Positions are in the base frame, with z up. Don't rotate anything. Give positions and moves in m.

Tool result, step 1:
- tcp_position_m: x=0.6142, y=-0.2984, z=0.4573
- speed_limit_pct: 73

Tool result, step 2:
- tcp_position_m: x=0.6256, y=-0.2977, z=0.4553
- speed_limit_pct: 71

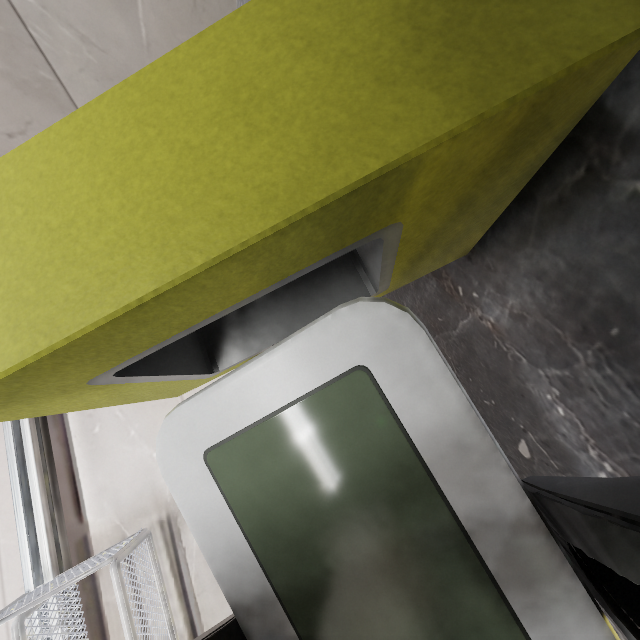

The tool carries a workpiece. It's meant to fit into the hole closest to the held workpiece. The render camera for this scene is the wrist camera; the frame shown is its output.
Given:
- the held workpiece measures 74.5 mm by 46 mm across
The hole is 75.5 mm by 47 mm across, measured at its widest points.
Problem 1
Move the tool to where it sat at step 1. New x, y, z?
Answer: x=0.6142, y=-0.2984, z=0.4573

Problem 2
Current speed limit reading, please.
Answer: 71%

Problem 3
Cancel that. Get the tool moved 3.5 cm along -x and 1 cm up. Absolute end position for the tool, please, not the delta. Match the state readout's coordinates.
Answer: x=0.5906, y=-0.2977, z=0.4653
